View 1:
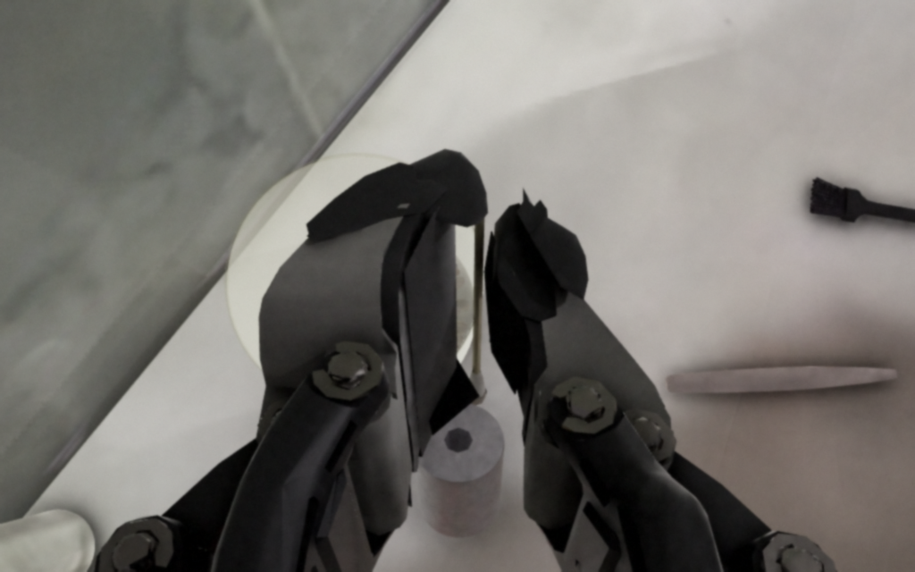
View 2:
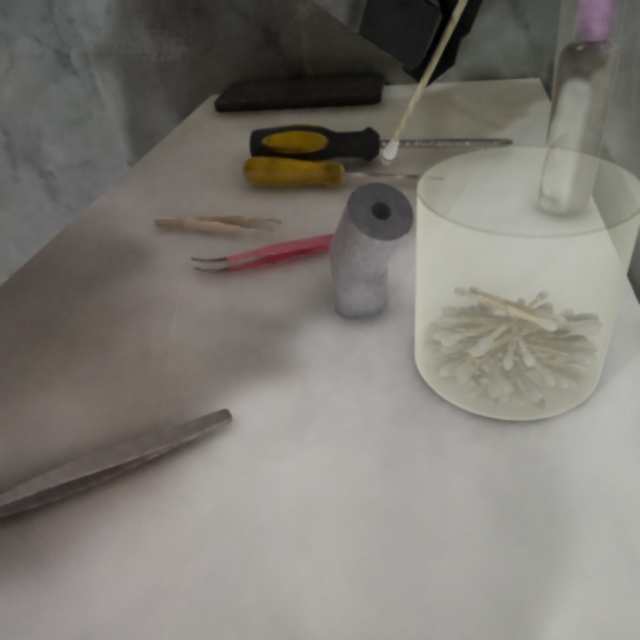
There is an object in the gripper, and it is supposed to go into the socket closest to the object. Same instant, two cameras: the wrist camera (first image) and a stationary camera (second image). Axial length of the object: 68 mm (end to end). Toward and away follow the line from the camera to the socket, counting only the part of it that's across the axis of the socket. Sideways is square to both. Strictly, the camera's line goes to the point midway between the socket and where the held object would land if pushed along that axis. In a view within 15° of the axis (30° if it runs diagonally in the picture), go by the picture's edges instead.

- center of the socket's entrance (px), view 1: (458, 440)
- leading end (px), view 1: (475, 401)
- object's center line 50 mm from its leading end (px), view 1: (478, 262)
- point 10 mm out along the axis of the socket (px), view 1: (458, 421)
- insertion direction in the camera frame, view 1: [0.01, 0.71, 0.71]
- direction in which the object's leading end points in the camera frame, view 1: [0.01, 0.72, 0.70]
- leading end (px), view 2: (384, 162)
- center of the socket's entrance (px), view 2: (381, 211)
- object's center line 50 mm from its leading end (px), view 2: (436, 55)
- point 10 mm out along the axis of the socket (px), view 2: (388, 197)
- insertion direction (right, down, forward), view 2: [-0.19, 0.37, 0.91]
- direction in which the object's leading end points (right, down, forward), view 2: [-0.19, 0.36, 0.91]
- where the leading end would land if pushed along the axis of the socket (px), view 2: (365, 204)
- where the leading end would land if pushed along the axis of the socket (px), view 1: (474, 454)

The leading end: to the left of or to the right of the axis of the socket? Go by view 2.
left

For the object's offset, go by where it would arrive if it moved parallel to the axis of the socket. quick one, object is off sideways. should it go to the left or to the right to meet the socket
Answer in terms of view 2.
to the right

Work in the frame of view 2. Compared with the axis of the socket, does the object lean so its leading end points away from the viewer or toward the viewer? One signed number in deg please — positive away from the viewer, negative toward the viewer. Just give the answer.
1

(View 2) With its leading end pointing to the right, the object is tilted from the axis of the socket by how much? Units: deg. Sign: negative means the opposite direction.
-1
